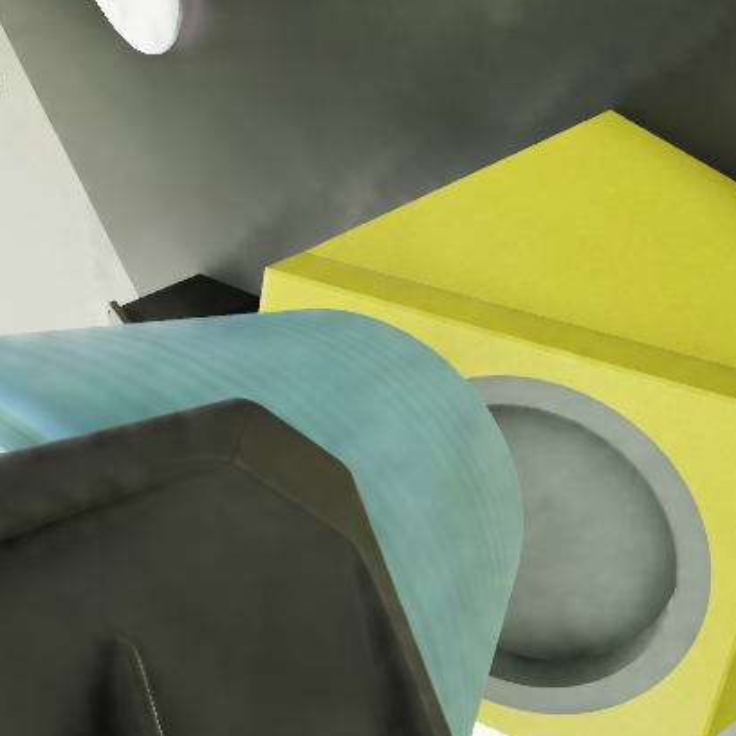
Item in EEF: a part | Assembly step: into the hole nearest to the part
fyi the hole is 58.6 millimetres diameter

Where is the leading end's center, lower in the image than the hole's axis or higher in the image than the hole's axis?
Higher

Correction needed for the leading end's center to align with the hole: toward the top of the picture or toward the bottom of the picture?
Down

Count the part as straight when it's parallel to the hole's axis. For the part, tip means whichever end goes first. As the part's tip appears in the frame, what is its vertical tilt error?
Tip tilted down

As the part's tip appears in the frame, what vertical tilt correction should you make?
Tip tilted up

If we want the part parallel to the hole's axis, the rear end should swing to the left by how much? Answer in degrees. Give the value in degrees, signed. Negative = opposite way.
-1

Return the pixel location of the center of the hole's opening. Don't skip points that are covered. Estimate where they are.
[516, 548]

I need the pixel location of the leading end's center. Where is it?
[337, 491]

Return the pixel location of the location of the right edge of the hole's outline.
[677, 583]

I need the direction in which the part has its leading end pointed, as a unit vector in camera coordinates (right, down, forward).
[0.48, -0.18, 0.86]

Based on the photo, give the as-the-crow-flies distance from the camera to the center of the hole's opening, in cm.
21.4 cm

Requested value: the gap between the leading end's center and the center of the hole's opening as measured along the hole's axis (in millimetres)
57.6 mm

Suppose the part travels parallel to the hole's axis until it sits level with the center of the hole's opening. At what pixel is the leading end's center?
[455, 381]
